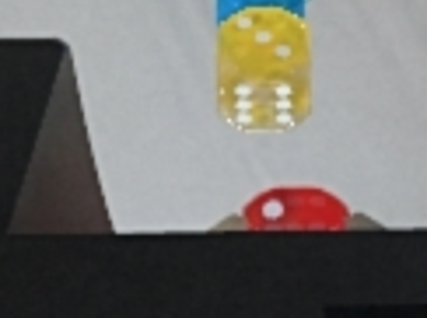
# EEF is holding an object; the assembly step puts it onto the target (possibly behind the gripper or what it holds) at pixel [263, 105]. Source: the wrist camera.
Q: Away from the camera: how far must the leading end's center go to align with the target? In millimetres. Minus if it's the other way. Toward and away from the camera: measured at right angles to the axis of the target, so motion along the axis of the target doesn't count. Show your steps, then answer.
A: Leading end at (295, 213), target at (263, 105)
Gap along the axis ≈ 19.2 mm
Pushed straight on, it lands at (293, 103)
Its miss has a component of 1.2 px towards the camera
Scale that way ≈ 4.62 px/mm
Offset = 1.2 / 4.62 = 0.3 mm
Answer: 0.3
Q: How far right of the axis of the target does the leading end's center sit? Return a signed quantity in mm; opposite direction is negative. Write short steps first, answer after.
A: Leading end at (295, 213), target at (263, 105)
Gap along the axis ≈ 19.2 mm
Pushed straight on, it lands at (293, 103)
Its miss has a component of 30.0 px right
Scale that way ≈ 6.77 px/mm
Offset = 30.0 / 6.77 = 4.4 mm
Answer: 4.4
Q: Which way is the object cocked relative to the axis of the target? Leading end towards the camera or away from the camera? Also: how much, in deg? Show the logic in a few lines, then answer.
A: If it were straight, the object would be seen about 53° from end-on
It's seen about 56° from end-on
Its tail end leans 56 - 53 = 3° away from the camera, so its leading end points towards the camera
Answer: towards, 3°
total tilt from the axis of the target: 3°
